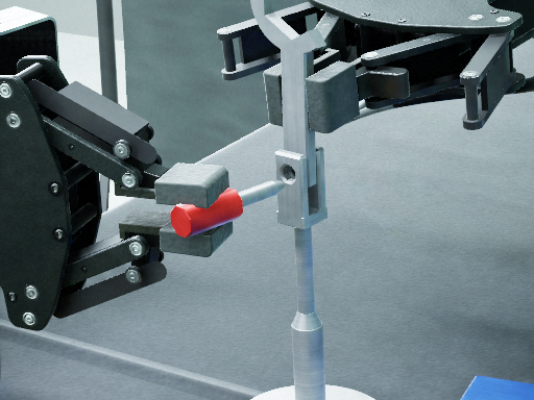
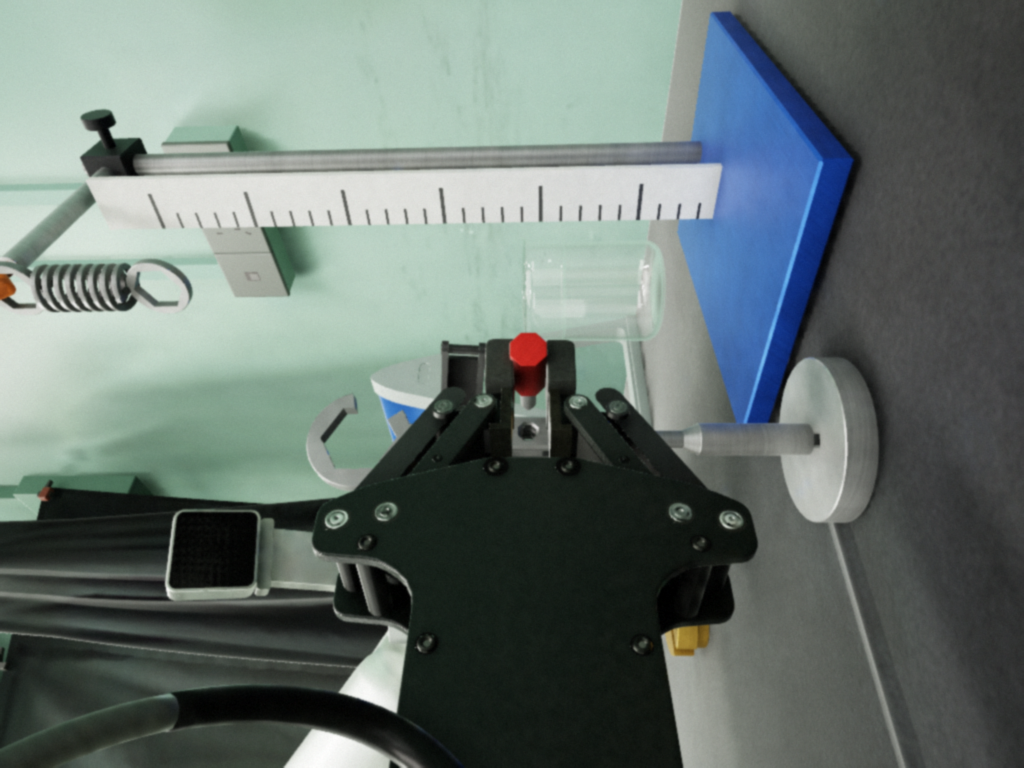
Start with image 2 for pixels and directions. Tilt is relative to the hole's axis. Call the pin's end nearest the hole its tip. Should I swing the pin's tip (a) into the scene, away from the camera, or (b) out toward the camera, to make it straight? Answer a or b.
b
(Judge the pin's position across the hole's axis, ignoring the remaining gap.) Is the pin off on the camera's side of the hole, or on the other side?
the other side
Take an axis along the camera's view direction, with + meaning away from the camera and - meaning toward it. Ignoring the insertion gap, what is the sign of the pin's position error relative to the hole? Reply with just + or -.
+
